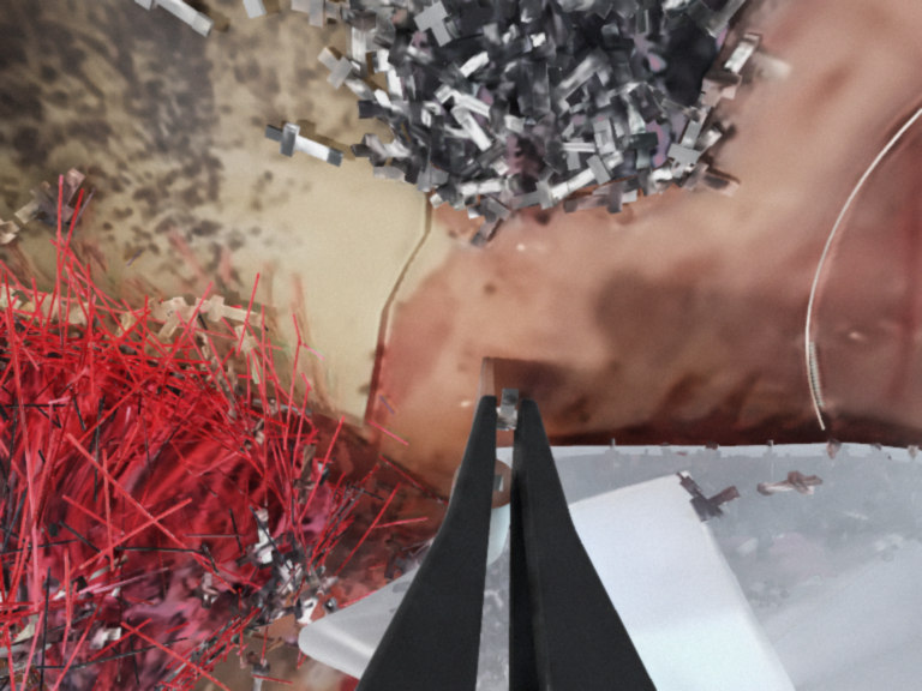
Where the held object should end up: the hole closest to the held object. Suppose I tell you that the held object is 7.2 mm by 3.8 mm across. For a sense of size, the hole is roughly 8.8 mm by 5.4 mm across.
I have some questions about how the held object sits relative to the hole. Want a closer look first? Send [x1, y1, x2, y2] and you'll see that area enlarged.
[400, 330, 610, 540]
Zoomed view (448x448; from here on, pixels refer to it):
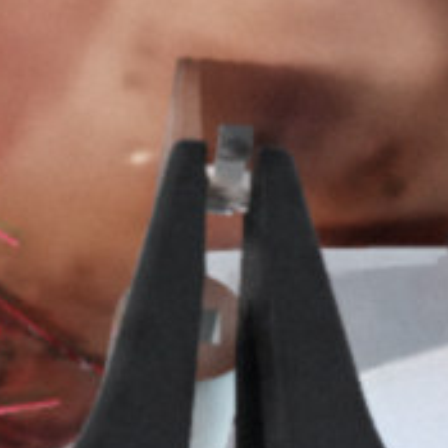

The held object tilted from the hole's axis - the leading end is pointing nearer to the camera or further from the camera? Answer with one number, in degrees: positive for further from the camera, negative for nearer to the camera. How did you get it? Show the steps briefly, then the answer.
If it were straight, the held object would be seen about 46° from end-on
It's seen about 22° from end-on
Its rear end leans 46 - 22 = 24° nearer to the camera, so its leading end points further from the camera
Final answer: 24

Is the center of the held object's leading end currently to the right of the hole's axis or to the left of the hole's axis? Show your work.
Leading end at [219, 208], hole at [184, 323]
Gap along the axis ≈ 20.9 mm
Pushed straight in, it lands at [192, 325]
Its miss has a component of 8.2 px to the right
Scale that way ≈ 8.04 px/mm
Offset = 8.2 / 8.04 = 1.0 mm
Final answer: right
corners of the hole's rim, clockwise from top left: [150, 302], [219, 310], [219, 344], [149, 336]
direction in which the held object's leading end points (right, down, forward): [-0.03, 0.49, 0.87]
